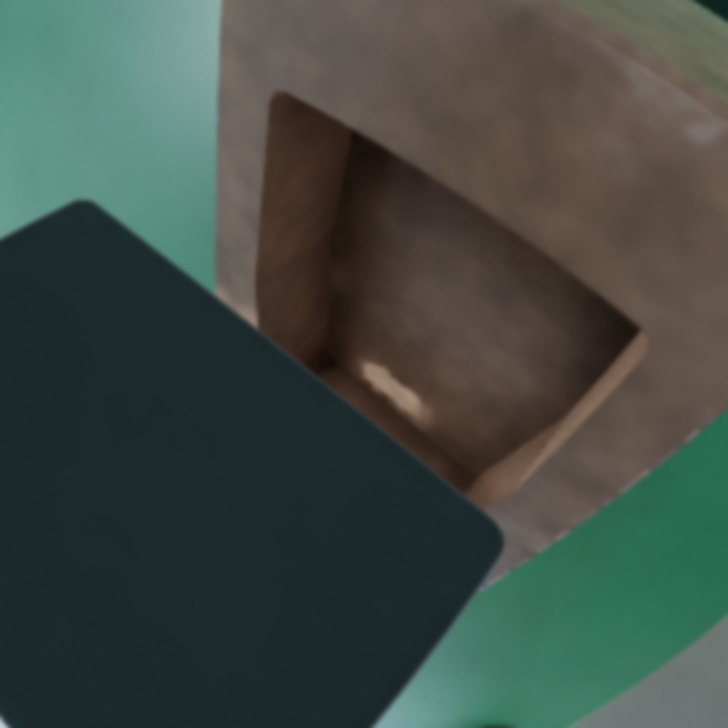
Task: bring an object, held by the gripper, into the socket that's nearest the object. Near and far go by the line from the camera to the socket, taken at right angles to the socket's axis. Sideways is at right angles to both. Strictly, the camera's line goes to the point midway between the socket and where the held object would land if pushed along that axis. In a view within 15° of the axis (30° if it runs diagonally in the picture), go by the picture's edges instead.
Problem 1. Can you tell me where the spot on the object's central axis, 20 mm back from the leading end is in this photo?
(102, 623)
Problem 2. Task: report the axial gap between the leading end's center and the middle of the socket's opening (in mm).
27.7
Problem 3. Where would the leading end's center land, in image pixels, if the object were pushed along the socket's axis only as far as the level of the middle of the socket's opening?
(382, 371)
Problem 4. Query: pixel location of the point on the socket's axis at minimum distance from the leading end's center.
(231, 508)
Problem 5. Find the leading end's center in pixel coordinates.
(233, 507)
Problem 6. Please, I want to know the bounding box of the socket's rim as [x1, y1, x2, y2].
[255, 98, 628, 535]
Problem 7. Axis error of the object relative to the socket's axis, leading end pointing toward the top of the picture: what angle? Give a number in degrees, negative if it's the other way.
0
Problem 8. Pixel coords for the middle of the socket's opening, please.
(379, 373)
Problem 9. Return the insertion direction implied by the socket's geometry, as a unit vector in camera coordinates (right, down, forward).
[0.68, -0.59, 0.44]
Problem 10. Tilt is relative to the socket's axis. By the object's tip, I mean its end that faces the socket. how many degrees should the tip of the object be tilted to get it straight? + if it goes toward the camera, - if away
+6°
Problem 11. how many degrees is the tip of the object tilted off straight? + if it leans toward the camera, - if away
-6°
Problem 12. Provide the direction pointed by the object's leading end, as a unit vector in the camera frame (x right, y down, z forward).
[0.65, -0.55, 0.52]
